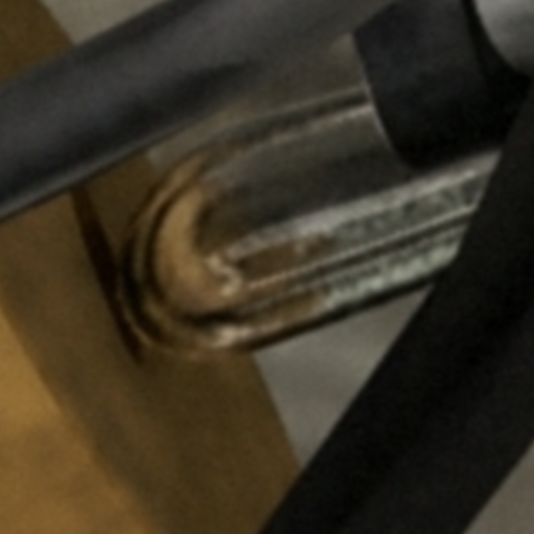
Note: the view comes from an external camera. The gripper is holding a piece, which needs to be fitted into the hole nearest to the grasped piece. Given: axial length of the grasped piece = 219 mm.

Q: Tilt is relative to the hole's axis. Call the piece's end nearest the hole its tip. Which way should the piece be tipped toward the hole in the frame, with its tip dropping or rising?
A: dropping
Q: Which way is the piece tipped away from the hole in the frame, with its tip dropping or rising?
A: rising
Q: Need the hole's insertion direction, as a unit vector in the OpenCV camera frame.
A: [-0.86, 0.48, 0.15]
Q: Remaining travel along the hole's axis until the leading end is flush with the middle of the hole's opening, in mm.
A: 2 mm
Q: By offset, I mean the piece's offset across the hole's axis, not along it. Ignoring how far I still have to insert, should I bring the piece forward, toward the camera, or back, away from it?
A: I should bring it back.
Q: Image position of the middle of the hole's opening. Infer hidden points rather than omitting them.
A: (103, 260)
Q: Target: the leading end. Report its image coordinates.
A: (123, 269)
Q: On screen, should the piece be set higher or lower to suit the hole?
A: higher
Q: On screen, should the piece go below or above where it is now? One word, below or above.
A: above
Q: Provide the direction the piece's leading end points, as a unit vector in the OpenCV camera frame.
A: [-0.87, 0.27, 0.42]
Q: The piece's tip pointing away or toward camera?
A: away
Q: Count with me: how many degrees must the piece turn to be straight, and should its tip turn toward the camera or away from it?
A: 17 degrees, toward the camera.
